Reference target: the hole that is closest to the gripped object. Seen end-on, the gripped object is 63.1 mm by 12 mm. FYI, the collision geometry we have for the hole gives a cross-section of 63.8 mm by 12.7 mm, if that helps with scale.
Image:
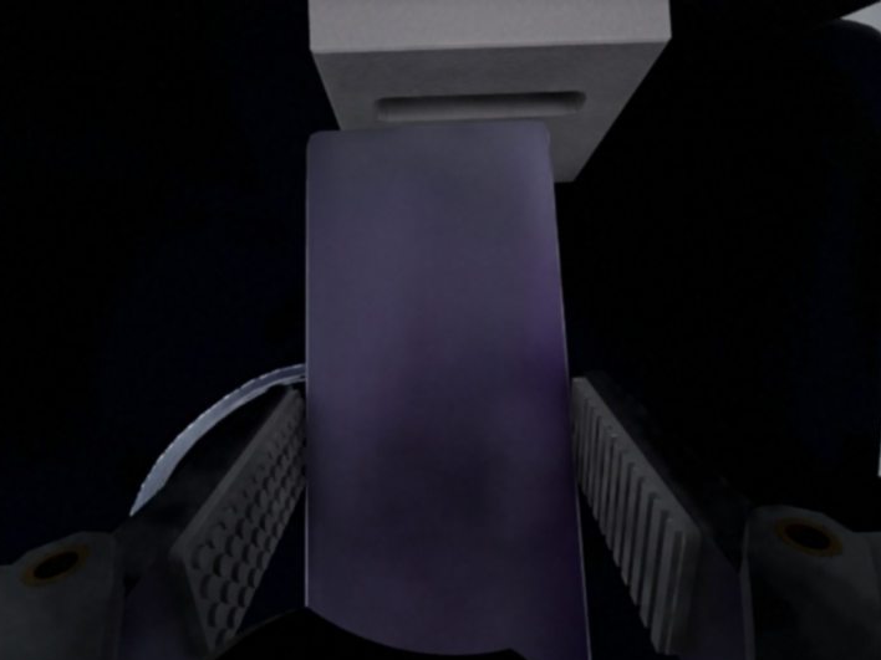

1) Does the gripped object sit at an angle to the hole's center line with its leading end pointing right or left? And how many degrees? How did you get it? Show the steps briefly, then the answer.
Leading end at (427, 132)
50 mm back along its center line: (434, 316)
If it were straight, that would be at (436, 320)
The difference has a component of 0.0 px right
At about 3.92 px/mm, that's 0.0 / 3.92 = 0.0 mm
Its tail end leans asin(0.0 / 50) = 0° that way
=> 0 degrees
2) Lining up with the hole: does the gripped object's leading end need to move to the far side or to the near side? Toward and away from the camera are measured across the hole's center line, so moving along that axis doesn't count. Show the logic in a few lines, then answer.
Leading end at (427, 132), hole at (479, 106)
Gap along the axis ≈ 16.0 mm
Pushed straight in, it lands at (425, 74)
Its miss has a component of 36.5 px to the near side
Scale that way ≈ 2.12 px/mm
Offset = 36.5 / 2.12 = 17.2 mm
=> Far side
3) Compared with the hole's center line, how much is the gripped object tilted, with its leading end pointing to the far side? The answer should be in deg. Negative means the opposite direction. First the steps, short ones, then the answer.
Leading end at (427, 132)
50 mm back along its center line: (434, 316)
If it were straight, that would be at (436, 320)
The difference has a component of 2.8 px to the near side
At about 0.57 px/mm, that's 2.8 / 0.57 = 4.9 mm
Its tail end leans asin(4.9 / 50) = 6° that way, so its leading end points to the far side
=> 6
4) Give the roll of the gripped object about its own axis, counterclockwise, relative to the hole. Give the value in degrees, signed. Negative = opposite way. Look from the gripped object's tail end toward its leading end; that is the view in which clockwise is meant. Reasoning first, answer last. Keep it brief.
Across its leading end, its midline runs from (313, 138) to (543, 126)
Matched to the hole, that would run from (312, 136) to (542, 129)
So it's rolled about 2° counterclockwise
=> 2
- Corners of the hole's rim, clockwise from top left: (369, 98), (591, 90), (578, 114), (375, 122)
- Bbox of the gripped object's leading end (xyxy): [314, 115, 543, 148]
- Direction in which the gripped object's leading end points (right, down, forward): [-0.04, -0.99, 0.15]
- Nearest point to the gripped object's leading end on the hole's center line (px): (481, 158)
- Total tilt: 6 degrees
